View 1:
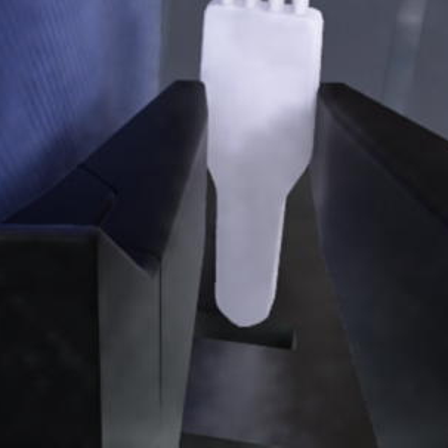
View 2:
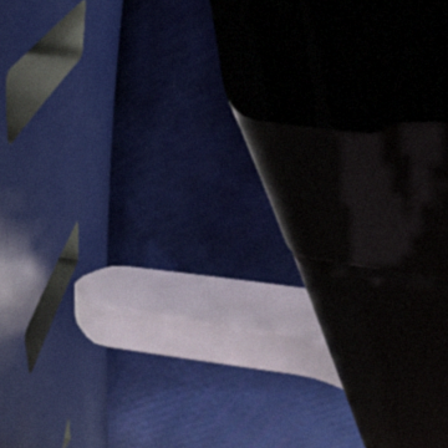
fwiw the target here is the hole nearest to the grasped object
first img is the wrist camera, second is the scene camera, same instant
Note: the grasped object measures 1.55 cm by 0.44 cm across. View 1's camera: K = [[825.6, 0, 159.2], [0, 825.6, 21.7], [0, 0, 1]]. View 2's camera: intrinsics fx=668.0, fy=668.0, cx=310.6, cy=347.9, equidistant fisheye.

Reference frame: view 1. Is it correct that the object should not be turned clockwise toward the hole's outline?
Yes

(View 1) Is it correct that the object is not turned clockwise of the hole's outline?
No

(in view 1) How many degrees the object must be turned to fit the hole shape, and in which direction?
11° counterclockwise

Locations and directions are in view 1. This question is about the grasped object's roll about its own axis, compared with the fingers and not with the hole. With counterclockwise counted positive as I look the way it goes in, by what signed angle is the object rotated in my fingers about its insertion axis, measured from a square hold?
-19°

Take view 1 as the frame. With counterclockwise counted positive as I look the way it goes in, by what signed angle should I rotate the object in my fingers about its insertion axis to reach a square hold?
19°

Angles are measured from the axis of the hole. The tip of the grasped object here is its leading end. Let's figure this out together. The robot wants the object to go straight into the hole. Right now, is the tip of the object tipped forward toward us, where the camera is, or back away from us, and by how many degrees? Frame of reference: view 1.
Back away from us, 2 degrees.

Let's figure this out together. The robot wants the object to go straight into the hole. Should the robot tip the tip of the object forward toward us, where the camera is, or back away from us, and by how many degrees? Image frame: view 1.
Forward toward us, 2 degrees.
